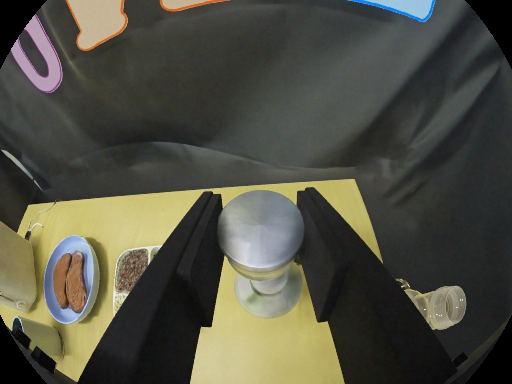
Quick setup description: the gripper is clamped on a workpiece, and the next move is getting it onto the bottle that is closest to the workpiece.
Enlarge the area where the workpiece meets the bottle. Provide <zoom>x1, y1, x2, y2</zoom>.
<zoom>200, 200, 320, 320</zoom>
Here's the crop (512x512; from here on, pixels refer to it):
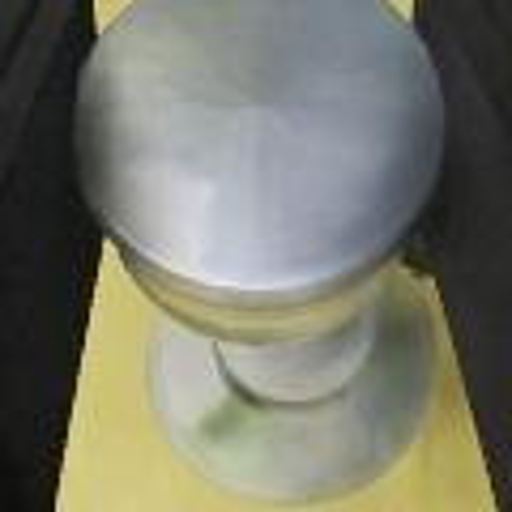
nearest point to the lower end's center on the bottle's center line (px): [300, 185]
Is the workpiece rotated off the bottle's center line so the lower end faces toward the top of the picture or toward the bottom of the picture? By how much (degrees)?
up, 1 degree
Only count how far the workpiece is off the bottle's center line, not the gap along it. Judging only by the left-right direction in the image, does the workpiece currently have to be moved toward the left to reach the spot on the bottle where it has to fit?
No
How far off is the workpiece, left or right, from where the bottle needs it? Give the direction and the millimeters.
3.9 mm left
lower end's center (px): [260, 204]
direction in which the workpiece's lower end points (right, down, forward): [0.03, 0.58, 0.82]
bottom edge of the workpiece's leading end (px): [262, 350]
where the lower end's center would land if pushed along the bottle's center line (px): [270, 311]
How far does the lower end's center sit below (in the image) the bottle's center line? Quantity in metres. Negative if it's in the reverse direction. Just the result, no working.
0.0019
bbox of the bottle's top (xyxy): [206, 216, 384, 385]
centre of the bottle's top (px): [295, 298]
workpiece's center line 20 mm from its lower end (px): [259, 119]
